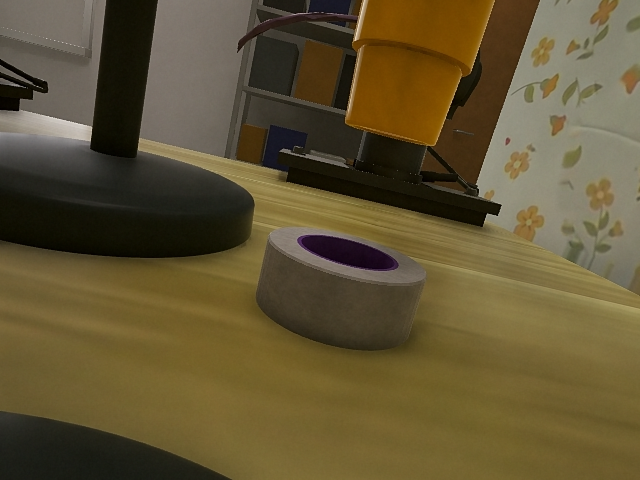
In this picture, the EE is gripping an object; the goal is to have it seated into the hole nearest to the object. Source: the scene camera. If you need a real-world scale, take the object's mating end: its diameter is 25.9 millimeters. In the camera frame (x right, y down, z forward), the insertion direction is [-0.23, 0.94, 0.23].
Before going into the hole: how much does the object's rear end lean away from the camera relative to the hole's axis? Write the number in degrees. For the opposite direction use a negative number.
1

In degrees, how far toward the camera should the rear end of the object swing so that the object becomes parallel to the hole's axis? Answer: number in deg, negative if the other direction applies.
1

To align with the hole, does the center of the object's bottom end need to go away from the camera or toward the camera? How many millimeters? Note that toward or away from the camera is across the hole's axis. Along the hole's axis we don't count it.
0.6 mm toward

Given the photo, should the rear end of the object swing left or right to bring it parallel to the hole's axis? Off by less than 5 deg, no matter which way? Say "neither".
neither

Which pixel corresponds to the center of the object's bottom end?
(389, 135)

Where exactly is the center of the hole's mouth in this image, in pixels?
(347, 251)

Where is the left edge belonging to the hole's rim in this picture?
(302, 239)

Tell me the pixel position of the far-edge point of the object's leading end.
(388, 137)

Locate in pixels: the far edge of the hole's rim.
(351, 241)

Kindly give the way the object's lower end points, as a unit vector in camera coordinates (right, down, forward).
[-0.24, 0.94, 0.22]

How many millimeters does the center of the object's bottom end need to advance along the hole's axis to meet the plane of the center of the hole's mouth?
32.9 mm

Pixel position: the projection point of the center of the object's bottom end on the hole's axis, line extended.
(378, 132)

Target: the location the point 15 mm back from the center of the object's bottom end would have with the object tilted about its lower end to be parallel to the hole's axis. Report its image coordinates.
(404, 75)

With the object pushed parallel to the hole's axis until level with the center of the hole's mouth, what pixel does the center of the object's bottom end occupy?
(357, 253)
